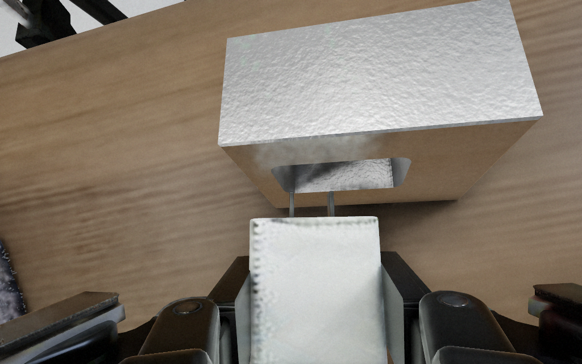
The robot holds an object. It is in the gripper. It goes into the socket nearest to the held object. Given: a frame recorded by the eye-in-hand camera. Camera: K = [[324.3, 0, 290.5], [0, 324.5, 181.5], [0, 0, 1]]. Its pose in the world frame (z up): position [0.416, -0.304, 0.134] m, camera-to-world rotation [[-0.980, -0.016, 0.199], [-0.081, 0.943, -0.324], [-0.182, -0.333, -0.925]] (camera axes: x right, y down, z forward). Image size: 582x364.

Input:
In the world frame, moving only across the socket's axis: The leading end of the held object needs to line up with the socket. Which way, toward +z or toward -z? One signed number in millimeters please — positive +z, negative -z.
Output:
-0.8

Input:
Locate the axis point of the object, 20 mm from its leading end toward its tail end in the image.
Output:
[312, 256]

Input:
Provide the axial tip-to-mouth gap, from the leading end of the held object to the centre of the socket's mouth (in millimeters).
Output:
4.9

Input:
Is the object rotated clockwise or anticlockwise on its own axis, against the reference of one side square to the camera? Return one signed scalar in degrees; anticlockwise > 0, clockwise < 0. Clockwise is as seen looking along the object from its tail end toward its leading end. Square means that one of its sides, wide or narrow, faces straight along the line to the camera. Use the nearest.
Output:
-5

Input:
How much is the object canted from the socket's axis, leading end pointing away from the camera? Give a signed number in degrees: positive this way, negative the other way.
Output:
-8

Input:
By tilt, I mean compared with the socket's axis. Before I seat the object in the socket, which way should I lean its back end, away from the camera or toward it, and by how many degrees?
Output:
Toward the camera, by 8 degrees.

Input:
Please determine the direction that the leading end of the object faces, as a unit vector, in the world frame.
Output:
[0.08, -0.99, 0.13]

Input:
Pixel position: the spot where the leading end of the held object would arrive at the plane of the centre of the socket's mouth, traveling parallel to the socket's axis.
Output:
[310, 178]

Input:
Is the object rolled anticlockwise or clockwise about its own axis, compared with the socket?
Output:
clockwise

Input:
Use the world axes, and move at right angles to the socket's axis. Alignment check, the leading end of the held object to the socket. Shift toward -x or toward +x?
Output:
-x

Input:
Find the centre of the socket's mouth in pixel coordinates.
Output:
[340, 177]

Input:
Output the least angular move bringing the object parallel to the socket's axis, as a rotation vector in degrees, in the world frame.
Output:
[8, 1, 0]

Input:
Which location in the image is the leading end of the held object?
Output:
[310, 192]

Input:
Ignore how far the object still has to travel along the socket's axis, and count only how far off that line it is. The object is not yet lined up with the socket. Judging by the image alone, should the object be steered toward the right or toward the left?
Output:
Toward the right

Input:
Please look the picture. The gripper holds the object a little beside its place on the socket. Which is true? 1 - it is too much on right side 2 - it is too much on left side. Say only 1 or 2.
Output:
2

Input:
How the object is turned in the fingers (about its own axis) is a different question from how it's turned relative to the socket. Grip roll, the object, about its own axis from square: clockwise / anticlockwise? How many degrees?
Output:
5° clockwise

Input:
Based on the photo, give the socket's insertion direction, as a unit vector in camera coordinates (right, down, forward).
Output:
[0.00, -0.94, 0.34]

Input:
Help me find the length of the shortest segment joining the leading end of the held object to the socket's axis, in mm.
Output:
9.6
